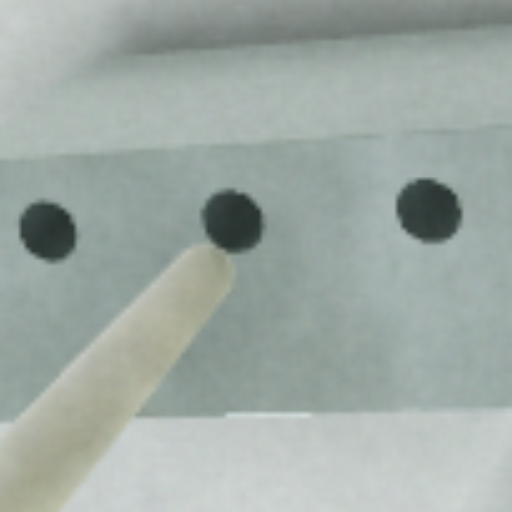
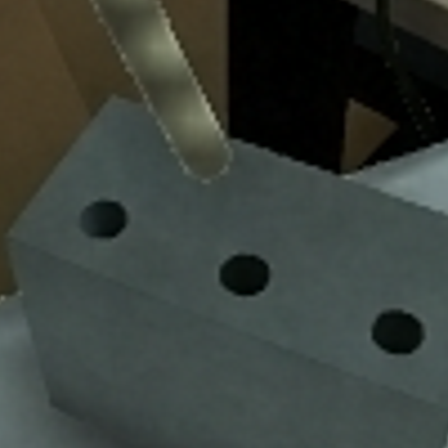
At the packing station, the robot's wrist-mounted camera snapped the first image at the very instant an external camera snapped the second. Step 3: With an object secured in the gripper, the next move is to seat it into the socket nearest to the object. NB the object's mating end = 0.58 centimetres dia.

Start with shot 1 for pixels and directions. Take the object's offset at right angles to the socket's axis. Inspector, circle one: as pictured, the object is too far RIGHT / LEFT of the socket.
Right
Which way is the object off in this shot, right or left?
It's off to the right.
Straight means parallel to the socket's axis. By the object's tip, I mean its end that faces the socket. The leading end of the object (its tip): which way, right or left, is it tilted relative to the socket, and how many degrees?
Left, 12°
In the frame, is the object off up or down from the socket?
up
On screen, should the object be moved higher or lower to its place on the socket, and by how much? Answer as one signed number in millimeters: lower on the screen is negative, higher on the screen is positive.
-2 mm
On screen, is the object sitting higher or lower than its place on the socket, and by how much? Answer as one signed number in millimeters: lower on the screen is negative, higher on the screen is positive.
+2 mm
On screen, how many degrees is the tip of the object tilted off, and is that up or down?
13°, down
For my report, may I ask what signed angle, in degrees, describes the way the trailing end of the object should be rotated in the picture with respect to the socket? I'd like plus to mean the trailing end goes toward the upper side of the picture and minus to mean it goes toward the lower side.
-13°
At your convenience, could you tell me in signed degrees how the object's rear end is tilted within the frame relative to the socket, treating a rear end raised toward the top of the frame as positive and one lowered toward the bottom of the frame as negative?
+13°
